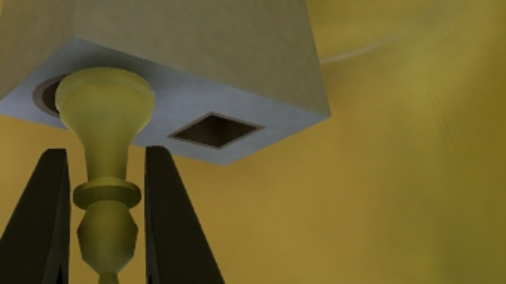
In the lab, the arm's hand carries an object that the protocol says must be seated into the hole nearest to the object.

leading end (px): (105, 93)
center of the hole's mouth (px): (93, 99)
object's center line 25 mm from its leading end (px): (103, 247)
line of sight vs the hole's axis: 65°
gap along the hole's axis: 3 mm
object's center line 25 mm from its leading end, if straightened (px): (102, 254)
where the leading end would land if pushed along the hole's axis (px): (106, 79)

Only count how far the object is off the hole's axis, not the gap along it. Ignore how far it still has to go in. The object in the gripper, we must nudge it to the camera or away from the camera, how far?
Away from the camera, 8 mm.

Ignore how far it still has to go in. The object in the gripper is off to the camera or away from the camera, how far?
To the camera, 8 mm.

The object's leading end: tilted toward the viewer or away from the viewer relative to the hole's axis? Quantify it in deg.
away, 7°

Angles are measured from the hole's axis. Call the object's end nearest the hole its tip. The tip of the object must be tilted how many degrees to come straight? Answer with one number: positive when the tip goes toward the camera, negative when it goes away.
+7°
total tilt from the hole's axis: 7°
